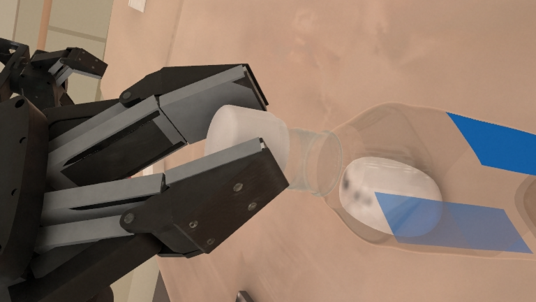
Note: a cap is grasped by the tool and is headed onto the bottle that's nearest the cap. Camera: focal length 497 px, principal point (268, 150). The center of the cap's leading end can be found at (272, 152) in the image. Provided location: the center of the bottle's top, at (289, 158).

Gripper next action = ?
Move the cap 1.1 mm down in the image and 1.5 mm towards the camera. Then slide it straight on.
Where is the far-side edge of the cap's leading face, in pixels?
(257, 150)
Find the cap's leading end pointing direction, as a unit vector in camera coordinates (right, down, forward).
[0.88, 0.15, 0.44]
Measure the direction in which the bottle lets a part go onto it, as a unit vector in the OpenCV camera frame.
[0.89, 0.14, 0.44]
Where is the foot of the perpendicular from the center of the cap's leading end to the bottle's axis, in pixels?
(273, 155)
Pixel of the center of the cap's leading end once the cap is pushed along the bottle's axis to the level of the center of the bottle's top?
(288, 155)
